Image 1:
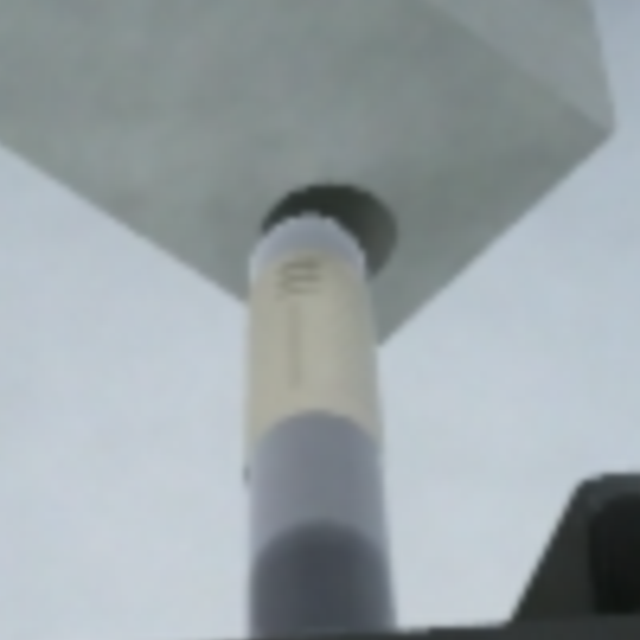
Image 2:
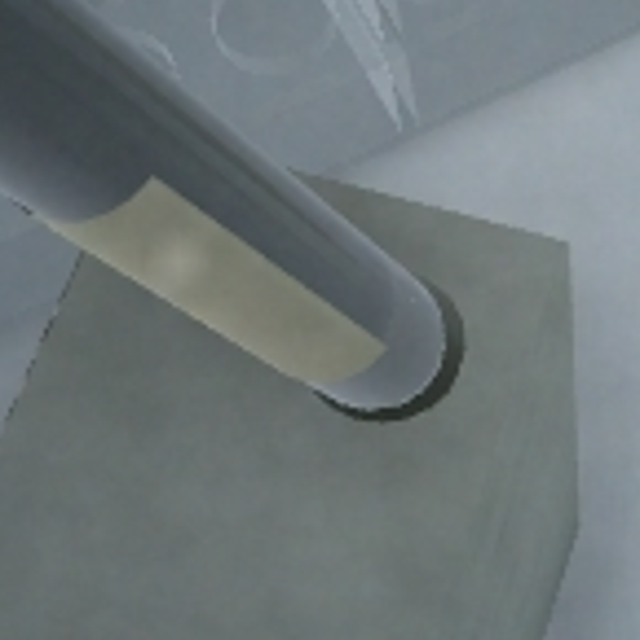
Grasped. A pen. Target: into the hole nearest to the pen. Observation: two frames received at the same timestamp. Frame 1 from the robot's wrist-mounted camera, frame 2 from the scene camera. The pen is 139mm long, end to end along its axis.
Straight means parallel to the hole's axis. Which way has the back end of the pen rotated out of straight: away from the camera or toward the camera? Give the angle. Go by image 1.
Toward the camera, 17°
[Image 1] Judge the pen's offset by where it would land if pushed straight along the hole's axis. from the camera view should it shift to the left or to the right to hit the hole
to the right
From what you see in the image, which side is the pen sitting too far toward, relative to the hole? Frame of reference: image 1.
The left
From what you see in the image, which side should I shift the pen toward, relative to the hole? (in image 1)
The right
